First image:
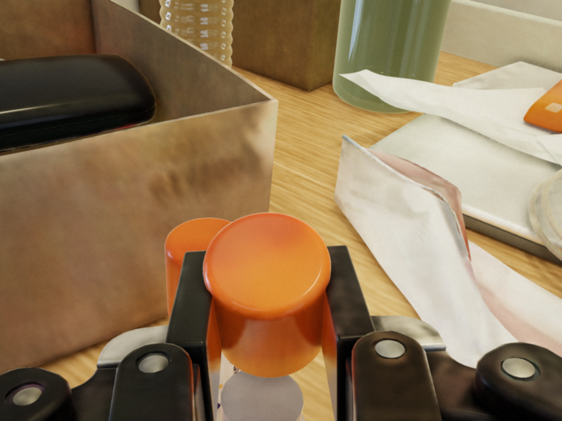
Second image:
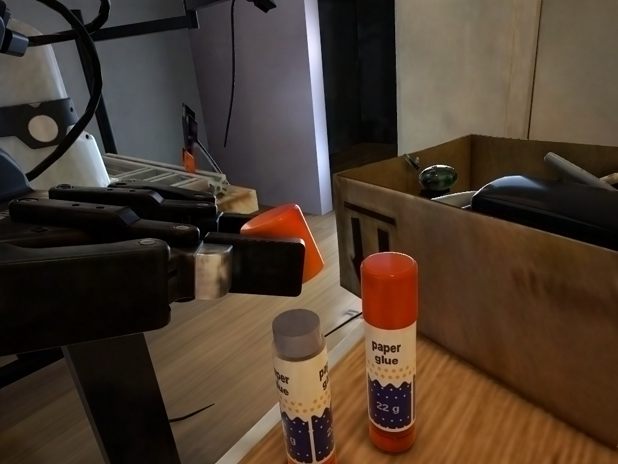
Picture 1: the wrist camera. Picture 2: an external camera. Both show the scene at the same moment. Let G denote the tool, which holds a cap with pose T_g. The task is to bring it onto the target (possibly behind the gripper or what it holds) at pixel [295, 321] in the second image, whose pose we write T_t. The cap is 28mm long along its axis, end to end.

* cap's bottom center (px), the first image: [271, 325]
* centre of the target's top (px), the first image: [262, 398]
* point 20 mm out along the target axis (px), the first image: [266, 342]
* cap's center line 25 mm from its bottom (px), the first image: [268, 266]
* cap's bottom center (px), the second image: [295, 275]
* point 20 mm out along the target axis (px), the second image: [291, 282]
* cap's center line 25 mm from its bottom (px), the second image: [271, 222]
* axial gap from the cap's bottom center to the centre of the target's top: 23.5 mm
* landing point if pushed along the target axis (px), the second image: [300, 322]
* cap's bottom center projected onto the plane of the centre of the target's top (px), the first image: [265, 391]
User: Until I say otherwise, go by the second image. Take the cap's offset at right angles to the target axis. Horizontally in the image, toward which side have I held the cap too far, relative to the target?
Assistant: The right.
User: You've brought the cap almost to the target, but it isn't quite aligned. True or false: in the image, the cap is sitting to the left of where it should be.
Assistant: False
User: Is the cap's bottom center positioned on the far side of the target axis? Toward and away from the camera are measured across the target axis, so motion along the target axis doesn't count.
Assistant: no
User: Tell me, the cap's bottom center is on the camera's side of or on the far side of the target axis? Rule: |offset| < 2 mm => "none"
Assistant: none
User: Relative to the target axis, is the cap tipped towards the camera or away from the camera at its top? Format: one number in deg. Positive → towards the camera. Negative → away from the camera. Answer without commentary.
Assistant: -6.5
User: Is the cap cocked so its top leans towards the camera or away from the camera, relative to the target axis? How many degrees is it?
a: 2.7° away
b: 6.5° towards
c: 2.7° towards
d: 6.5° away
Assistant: d
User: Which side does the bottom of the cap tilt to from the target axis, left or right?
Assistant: right
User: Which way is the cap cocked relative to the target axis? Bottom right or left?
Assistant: right
